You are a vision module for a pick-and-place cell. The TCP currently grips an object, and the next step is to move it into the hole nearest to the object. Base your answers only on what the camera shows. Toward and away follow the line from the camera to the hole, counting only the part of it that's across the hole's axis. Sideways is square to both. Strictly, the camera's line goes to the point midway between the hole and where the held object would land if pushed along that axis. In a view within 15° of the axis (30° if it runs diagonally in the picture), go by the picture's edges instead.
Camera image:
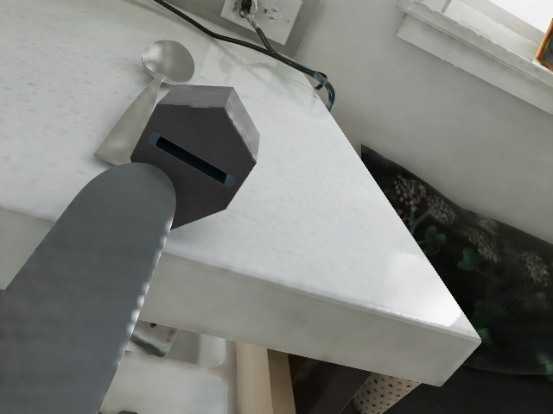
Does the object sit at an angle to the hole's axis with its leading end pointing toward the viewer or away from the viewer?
Toward

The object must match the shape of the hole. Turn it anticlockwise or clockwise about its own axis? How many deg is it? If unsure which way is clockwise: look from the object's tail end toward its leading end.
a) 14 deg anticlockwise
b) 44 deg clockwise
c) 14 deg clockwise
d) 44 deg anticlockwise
c
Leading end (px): (149, 165)
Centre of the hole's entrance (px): (193, 160)
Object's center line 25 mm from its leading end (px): (121, 215)
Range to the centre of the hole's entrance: 14.0 cm
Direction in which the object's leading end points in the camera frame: [0.01, -0.56, 0.83]
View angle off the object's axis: 33 deg
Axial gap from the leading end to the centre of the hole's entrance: 15.5 mm
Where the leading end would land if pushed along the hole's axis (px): (162, 147)
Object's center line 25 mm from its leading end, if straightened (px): (120, 205)
